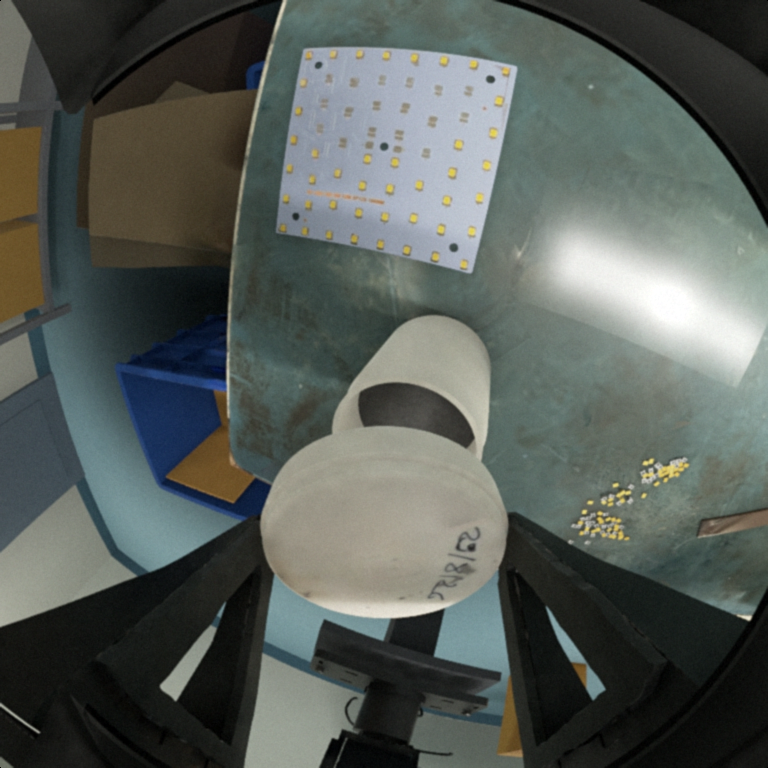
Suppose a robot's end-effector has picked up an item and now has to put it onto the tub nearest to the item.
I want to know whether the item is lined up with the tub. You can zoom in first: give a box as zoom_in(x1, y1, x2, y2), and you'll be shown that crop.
zoom_in(180, 280, 540, 640)
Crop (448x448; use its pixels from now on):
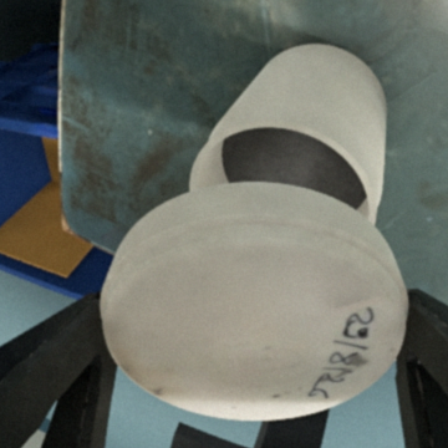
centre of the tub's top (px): (279, 207)
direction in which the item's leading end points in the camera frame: [0.01, -0.46, 0.89]
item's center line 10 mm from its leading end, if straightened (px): (240, 331)
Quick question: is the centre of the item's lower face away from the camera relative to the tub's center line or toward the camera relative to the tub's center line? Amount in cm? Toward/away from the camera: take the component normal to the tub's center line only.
toward, 0.07 cm
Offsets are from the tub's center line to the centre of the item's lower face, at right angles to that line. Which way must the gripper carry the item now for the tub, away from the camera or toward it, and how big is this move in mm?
Away from the camera, 0.7 mm.
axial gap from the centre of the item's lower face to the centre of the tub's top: 3.36 cm
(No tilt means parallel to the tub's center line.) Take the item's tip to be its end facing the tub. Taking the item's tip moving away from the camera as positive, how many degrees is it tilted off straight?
4°
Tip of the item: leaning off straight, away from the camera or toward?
Away
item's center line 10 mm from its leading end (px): (254, 333)
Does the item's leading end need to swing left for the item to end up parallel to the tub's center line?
no
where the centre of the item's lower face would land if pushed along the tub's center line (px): (288, 209)
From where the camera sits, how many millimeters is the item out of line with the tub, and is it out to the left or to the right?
2.6 mm, to the right
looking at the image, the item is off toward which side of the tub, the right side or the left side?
the right side
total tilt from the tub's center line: 16°
